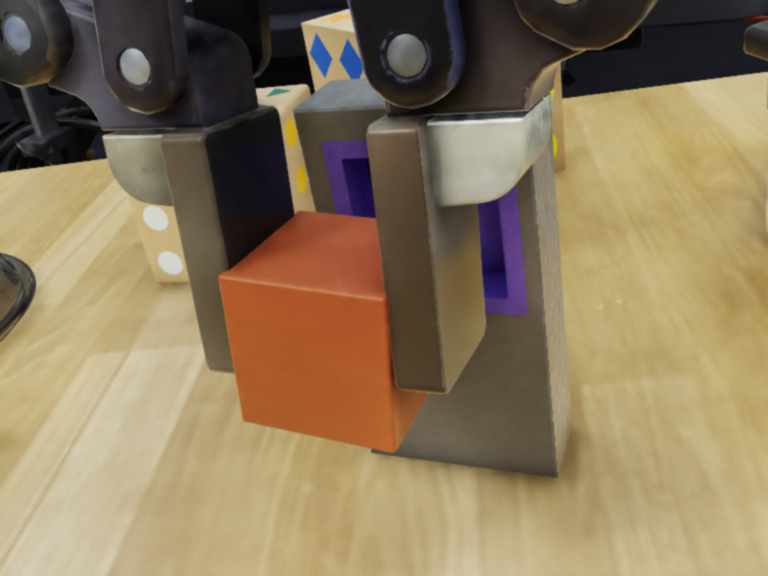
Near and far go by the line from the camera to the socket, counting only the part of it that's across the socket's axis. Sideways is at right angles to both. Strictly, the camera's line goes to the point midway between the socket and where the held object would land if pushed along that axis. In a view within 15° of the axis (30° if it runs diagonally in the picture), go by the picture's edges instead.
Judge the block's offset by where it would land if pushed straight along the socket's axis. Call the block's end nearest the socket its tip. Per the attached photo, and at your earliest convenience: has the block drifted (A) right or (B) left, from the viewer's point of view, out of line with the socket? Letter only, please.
B
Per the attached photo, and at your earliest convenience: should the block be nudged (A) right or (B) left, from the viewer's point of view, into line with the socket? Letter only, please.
A
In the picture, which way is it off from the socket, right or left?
left
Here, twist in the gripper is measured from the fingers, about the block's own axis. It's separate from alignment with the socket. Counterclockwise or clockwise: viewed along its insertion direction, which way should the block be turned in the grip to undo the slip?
It should be turned counterclockwise in the grip.
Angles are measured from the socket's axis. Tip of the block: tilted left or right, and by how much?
Right by 3°
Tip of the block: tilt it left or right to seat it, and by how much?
Left by 3°
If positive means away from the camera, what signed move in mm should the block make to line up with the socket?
+2.0 mm
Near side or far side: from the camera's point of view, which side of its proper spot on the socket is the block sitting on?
Near side
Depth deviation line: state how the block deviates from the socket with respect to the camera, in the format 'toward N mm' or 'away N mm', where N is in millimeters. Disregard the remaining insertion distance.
toward 2.0 mm
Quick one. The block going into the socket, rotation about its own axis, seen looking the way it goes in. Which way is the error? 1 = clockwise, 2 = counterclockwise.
1
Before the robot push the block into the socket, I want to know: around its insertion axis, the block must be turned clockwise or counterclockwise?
Counterclockwise
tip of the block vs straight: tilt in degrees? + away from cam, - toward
+3°
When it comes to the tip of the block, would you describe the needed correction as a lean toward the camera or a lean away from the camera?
Toward
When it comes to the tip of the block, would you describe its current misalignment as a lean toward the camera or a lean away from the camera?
Away
